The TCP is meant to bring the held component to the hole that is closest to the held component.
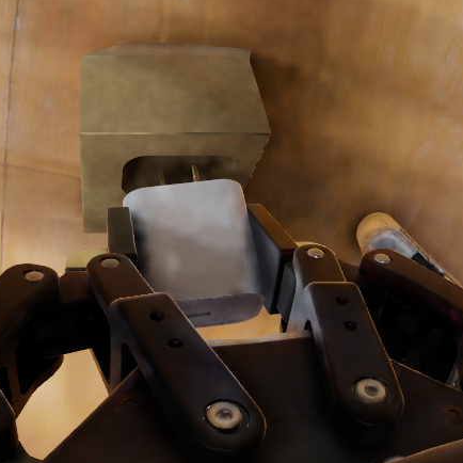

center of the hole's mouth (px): (178, 177)
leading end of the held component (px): (177, 169)
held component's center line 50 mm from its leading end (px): (194, 292)
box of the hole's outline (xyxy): [121, 155, 235, 197]
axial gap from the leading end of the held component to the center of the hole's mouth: 0 mm
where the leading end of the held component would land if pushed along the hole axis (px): (177, 168)

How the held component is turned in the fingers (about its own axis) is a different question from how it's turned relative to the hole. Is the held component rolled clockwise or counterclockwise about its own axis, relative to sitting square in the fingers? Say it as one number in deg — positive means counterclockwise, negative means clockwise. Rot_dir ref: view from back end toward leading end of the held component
8.9

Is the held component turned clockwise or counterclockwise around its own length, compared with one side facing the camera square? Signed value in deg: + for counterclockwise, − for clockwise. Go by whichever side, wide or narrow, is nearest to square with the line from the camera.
-4.1

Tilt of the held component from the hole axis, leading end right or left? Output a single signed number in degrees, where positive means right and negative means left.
-1.2

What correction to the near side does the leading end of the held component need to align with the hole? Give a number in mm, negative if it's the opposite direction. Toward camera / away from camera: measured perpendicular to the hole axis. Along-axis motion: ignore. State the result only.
-6

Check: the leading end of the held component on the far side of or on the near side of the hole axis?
near side

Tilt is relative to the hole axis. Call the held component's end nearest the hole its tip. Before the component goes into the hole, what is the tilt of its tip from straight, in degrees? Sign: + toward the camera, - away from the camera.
-3.4°

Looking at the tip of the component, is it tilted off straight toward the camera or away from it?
Away

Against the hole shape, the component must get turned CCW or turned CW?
CW
